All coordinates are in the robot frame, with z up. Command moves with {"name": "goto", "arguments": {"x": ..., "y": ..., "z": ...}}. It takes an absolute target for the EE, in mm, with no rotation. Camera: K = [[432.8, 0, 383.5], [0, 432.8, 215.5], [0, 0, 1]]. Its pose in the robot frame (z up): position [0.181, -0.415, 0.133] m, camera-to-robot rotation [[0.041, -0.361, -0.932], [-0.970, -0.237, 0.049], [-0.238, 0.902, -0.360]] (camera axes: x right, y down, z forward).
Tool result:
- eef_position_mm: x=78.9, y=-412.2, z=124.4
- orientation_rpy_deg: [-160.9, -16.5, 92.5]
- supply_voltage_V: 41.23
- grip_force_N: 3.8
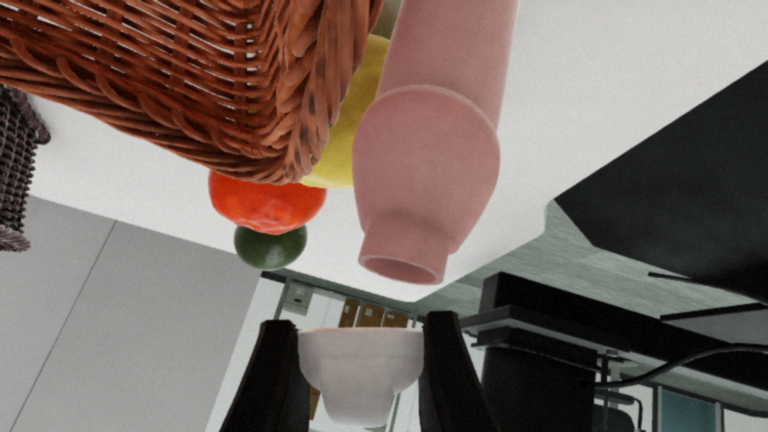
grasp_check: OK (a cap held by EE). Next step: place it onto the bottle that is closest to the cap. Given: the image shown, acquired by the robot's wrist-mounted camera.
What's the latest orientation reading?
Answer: [-160.9, -16.5, 92.5]
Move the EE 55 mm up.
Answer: {"name": "goto", "arguments": {"x": 78.9, "y": -412.2, "z": 179.4}}
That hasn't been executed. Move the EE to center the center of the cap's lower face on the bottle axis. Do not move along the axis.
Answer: {"name": "goto", "arguments": {"x": 86.1, "y": -417.1, "z": 124.4}}
